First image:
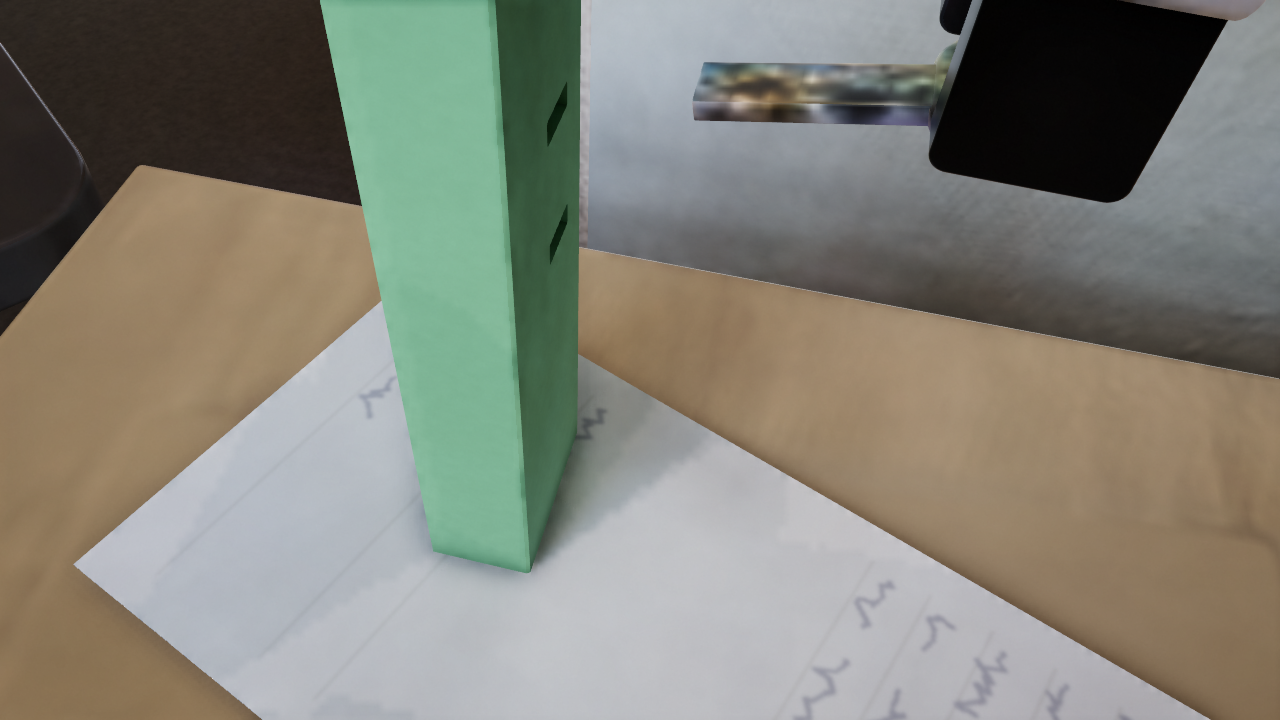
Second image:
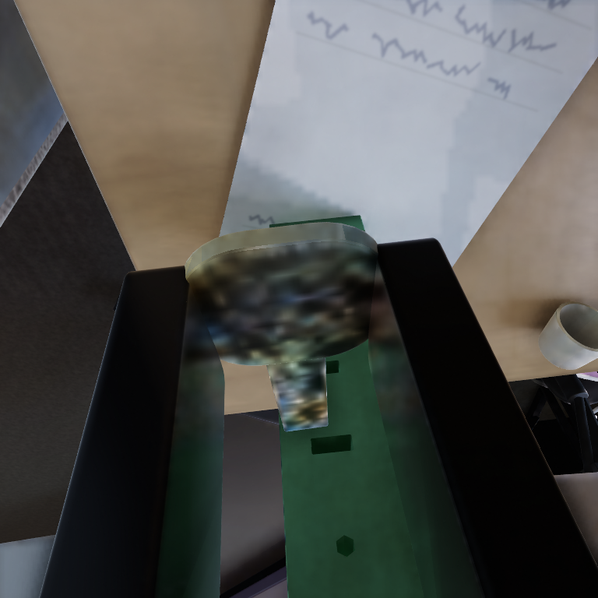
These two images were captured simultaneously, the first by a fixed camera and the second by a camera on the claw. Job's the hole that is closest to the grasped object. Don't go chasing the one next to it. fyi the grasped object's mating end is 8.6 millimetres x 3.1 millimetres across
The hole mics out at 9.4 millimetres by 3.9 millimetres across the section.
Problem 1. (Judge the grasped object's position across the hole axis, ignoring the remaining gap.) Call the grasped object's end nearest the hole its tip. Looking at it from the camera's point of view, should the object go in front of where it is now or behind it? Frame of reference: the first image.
front

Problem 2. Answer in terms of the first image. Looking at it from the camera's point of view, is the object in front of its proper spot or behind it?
behind

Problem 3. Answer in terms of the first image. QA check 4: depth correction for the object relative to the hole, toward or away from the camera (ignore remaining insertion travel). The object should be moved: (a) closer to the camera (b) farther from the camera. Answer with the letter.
a

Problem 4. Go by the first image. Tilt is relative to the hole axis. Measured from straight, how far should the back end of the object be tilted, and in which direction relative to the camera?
7°, away from the camera

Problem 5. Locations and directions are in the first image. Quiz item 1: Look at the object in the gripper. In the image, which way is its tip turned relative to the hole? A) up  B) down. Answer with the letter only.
B

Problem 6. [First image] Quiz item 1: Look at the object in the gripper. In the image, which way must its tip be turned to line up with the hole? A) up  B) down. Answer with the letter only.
A

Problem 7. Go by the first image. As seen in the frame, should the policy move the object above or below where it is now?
Below

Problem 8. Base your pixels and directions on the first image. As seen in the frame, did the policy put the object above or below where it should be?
Above

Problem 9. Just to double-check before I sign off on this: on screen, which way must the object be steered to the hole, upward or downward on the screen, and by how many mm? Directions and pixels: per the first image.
Downward, 6 mm
